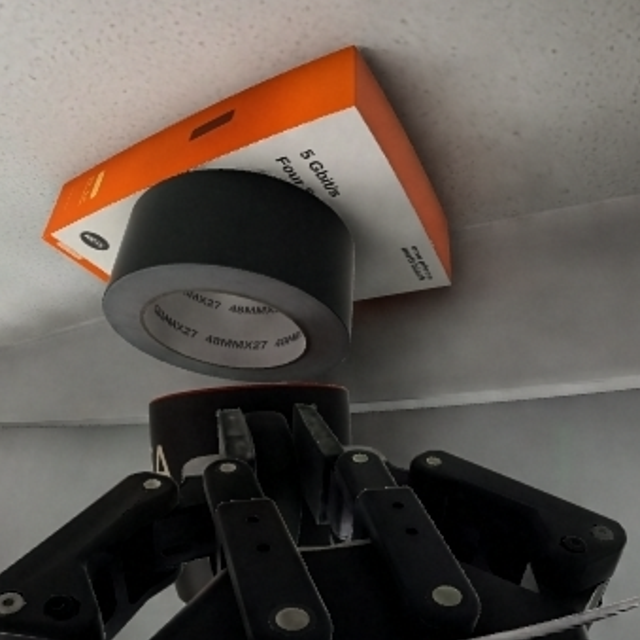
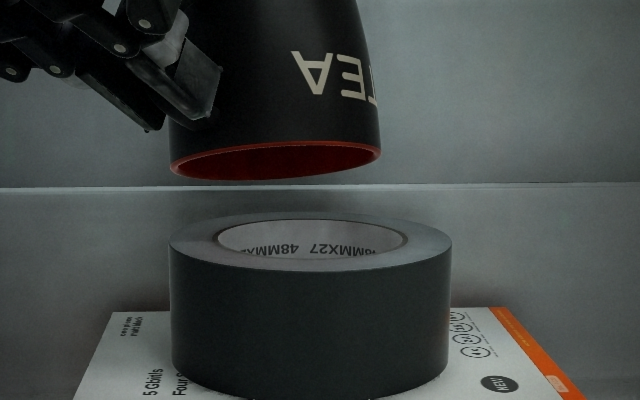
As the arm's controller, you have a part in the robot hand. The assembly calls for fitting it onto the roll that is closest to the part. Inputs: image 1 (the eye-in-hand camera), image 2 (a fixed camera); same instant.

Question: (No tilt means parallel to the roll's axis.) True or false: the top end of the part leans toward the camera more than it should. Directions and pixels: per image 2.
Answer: False

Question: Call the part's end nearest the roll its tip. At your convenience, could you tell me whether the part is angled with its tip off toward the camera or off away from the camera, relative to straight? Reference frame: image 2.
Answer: Toward

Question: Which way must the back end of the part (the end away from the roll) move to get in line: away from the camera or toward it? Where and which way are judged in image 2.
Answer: Toward it

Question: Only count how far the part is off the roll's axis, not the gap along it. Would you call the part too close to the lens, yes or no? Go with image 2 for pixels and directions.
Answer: No

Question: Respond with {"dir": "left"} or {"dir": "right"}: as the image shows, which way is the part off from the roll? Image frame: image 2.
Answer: {"dir": "left"}

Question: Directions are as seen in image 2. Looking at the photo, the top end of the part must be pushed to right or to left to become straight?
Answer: right
